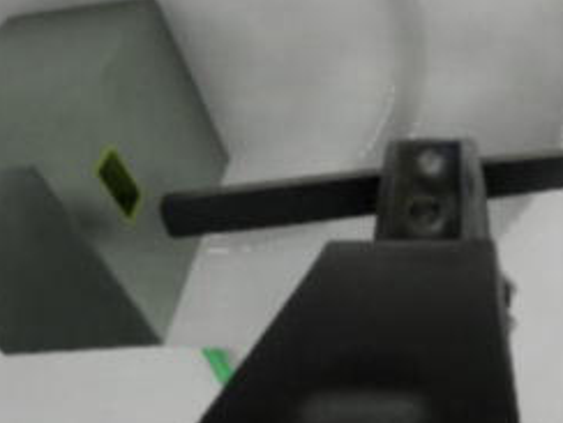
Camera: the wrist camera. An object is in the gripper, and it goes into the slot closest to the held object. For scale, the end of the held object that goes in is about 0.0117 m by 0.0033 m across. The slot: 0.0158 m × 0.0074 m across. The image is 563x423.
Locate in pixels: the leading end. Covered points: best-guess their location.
(165, 216)
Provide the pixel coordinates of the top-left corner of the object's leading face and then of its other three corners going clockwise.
(160, 193), (173, 230), (169, 240), (156, 202)
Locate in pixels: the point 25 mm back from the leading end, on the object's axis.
(271, 203)
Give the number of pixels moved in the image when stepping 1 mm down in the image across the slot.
4.5
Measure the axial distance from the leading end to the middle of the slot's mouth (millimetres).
8
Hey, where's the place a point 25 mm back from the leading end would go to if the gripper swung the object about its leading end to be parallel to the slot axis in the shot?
(267, 207)
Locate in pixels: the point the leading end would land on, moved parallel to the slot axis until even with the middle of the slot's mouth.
(133, 219)
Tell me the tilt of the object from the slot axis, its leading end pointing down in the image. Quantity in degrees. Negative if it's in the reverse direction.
1.5
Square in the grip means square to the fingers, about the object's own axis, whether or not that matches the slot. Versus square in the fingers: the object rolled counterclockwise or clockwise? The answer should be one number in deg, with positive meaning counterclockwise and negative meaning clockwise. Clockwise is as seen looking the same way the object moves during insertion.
-8.6
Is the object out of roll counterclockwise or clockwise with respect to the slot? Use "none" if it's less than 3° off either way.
clockwise
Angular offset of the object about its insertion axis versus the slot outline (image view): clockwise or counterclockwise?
clockwise
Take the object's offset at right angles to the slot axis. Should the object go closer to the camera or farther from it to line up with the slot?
Closer
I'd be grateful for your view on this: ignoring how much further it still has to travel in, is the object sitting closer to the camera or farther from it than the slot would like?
farther
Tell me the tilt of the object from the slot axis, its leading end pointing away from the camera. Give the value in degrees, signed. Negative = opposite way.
-7.1
